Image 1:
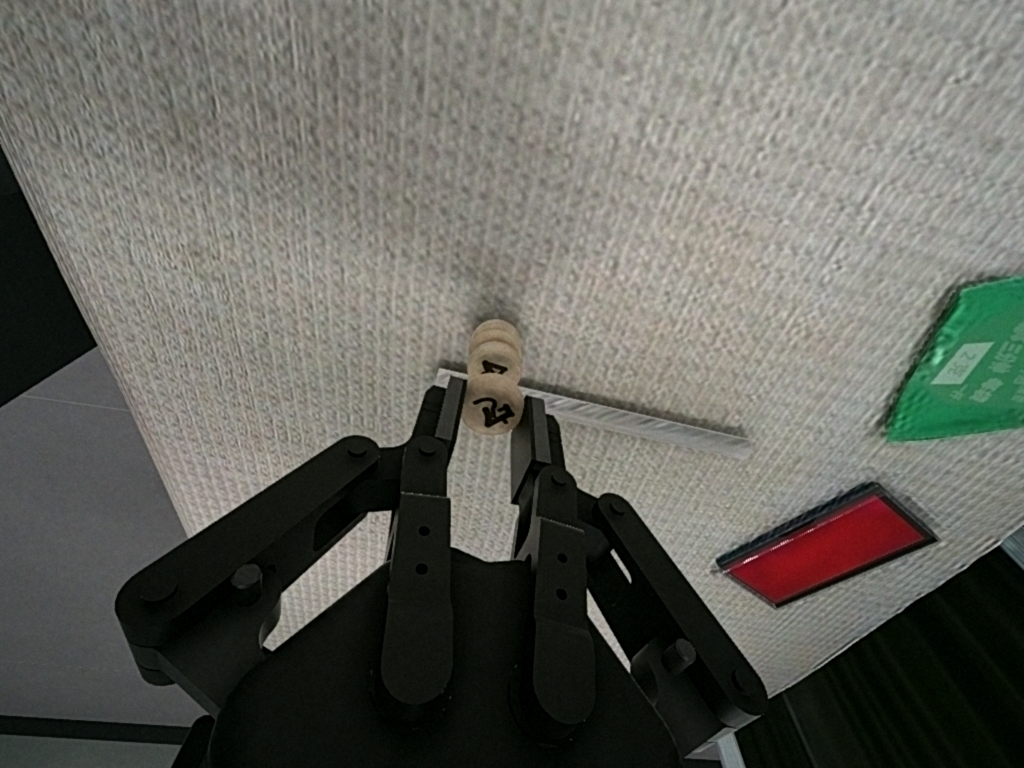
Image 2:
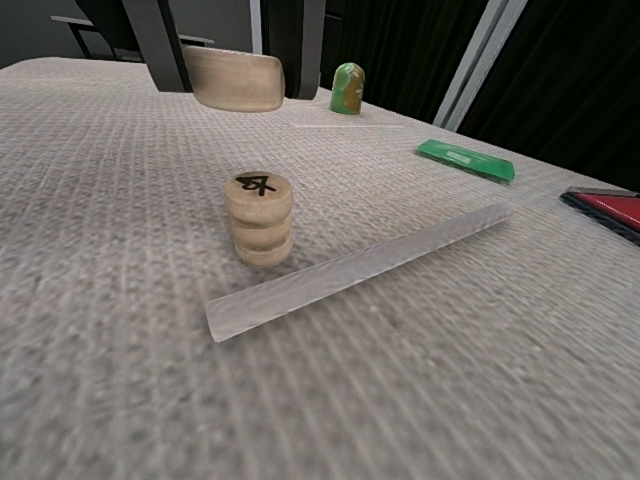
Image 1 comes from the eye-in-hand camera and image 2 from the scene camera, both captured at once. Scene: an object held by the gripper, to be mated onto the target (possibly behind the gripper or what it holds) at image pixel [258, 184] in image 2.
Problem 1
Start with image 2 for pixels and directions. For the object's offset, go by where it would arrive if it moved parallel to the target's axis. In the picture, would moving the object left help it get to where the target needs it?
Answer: No
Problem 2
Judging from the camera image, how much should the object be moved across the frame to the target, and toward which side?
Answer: 2 mm toward the right
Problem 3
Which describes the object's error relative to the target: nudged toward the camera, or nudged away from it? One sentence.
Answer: It's nudged away from the camera.
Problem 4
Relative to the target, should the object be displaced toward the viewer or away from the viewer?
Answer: Toward the viewer
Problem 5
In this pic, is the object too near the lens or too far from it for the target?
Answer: Too far
